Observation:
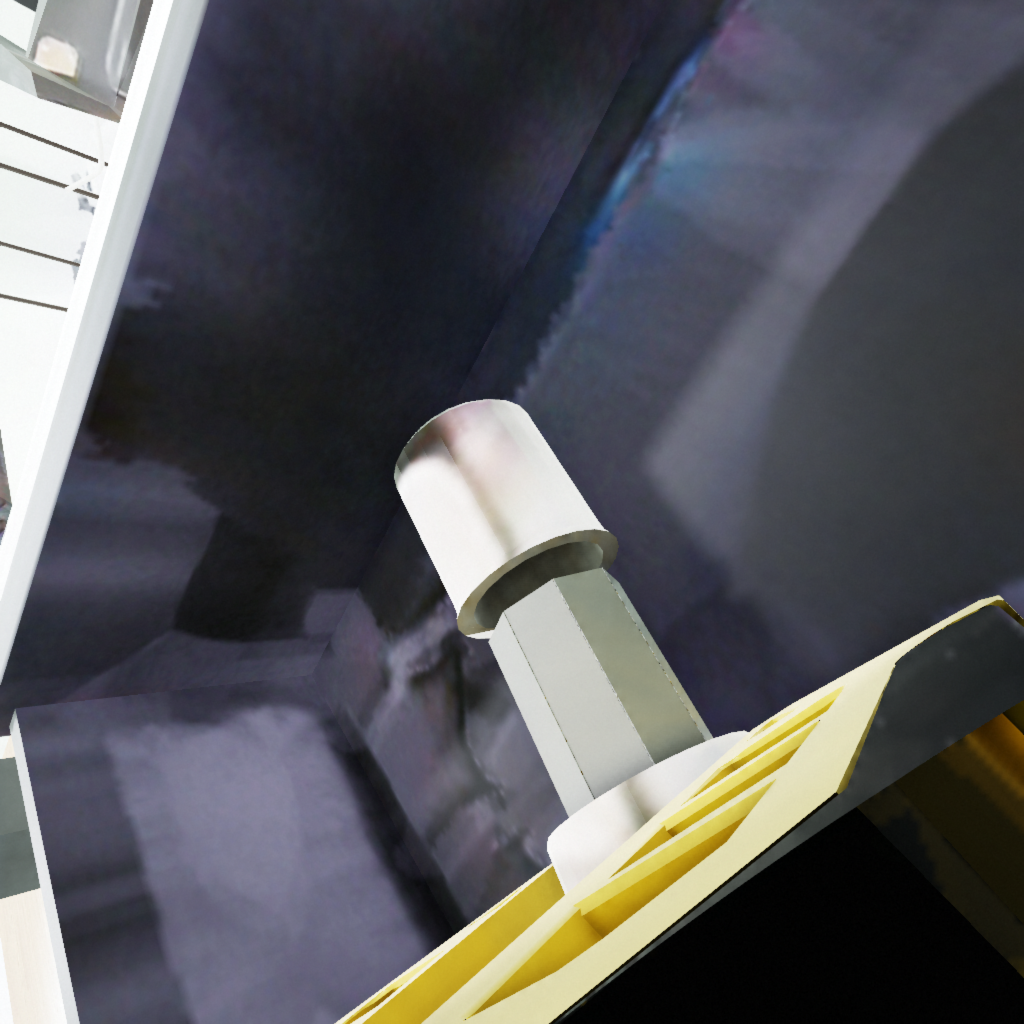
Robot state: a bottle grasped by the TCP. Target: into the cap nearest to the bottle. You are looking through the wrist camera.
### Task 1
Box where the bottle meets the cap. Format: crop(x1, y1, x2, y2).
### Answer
crop(410, 470, 800, 860)
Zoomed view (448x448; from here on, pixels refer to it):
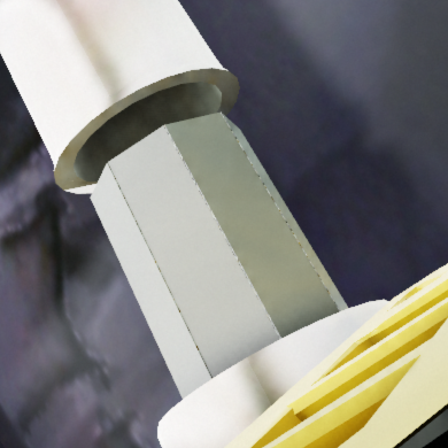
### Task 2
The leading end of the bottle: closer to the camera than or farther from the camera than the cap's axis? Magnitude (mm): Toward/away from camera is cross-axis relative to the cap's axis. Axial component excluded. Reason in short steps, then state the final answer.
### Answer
Leading end at (165, 162), cap at (149, 134)
Gap along the axis ≈ 5.5 mm
Pushed straight in, it lands at (142, 120)
Its miss has a component of 15.8 px closer to the camera
Scale that way ≈ 3.54 px/mm
Offset = 15.8 / 3.54 = 4.5 mm
Final answer: 4.5 mm closer
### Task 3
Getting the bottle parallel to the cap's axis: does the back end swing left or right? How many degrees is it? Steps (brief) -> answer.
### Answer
Leading end at (165, 162)
20 mm back along its center line: (262, 341)
If it were straight, that would be at (268, 340)
The difference has a component of 5.6 px left
At about 10.88 px/mm, that's 5.6 / 10.88 = 0.5 mm
Its back end leans asin(0.5 / 20) = 1° that way, so its leading end points right
Final answer: 1 degree right
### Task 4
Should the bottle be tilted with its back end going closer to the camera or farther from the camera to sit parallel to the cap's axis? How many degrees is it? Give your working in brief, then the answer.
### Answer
Leading end at (165, 162)
20 mm back along its center line: (262, 341)
If it were straight, that would be at (268, 340)
The difference has a component of 1.4 px closer to the camera
At about 1.32 px/mm, that's 1.4 / 1.32 = 1.1 mm
Its back end leans asin(1.1 / 20) = 3° that way, so its leading end points farther from the camera
Final answer: 3 degrees farther
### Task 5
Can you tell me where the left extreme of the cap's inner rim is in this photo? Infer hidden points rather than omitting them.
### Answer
(76, 176)
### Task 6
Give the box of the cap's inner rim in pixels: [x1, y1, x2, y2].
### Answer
[74, 82, 221, 181]
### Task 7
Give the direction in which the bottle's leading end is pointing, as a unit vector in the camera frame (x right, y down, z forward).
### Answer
[-0.41, -0.74, 0.53]
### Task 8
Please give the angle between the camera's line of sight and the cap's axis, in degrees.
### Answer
68
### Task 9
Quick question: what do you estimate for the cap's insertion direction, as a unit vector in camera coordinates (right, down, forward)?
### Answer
[-0.44, -0.75, 0.48]
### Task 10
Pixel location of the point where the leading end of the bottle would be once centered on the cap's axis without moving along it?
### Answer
(172, 174)
